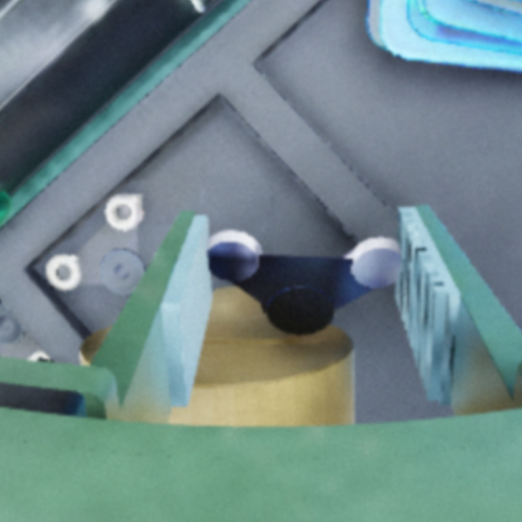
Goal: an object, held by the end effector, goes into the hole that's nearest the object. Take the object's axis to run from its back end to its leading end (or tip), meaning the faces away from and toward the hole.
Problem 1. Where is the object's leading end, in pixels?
[298, 333]
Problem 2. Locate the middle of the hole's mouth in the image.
[216, 342]
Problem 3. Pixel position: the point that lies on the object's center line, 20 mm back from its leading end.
[304, 274]
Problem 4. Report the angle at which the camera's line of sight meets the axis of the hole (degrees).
74
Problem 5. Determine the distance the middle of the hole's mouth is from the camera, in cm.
18.6 cm
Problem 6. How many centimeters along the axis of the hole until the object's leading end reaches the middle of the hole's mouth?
0.32 cm
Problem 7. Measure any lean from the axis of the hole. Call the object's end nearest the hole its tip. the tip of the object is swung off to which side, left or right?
left
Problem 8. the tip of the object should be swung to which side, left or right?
right
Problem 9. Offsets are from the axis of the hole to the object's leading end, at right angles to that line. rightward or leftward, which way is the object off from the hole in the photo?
rightward
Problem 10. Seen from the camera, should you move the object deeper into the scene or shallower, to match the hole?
Deeper
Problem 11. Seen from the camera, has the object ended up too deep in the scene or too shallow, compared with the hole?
Too shallow
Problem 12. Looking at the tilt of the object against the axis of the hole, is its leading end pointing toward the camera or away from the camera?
away
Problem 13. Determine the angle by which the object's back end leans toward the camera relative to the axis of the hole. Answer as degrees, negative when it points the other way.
+29
